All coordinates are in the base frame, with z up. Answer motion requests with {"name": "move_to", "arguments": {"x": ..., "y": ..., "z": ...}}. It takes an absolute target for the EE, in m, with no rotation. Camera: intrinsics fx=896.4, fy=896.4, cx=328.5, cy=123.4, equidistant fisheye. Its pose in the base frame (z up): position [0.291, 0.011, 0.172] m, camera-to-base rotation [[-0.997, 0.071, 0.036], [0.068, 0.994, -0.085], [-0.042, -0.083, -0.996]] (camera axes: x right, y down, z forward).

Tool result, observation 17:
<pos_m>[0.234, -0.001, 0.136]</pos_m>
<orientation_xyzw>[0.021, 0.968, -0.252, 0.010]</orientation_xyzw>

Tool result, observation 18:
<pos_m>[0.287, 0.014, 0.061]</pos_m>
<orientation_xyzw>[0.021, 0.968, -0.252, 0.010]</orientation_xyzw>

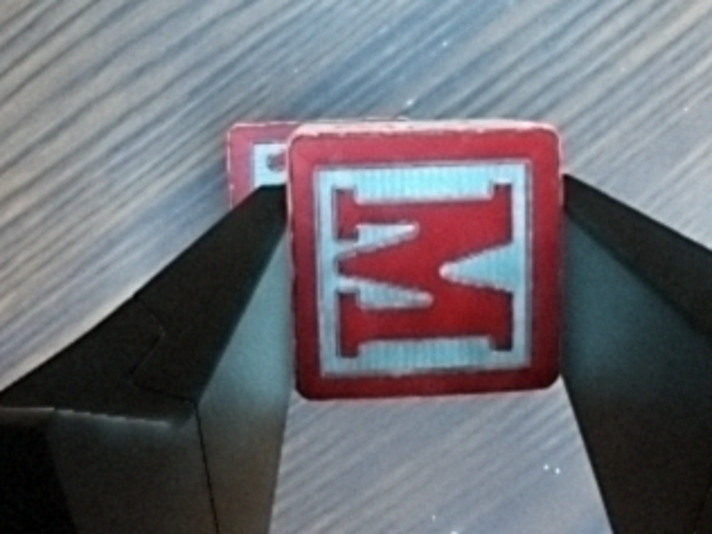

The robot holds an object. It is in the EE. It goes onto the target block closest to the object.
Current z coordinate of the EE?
0.061
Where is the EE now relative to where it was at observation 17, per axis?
[0.053, 0.015, -0.075]
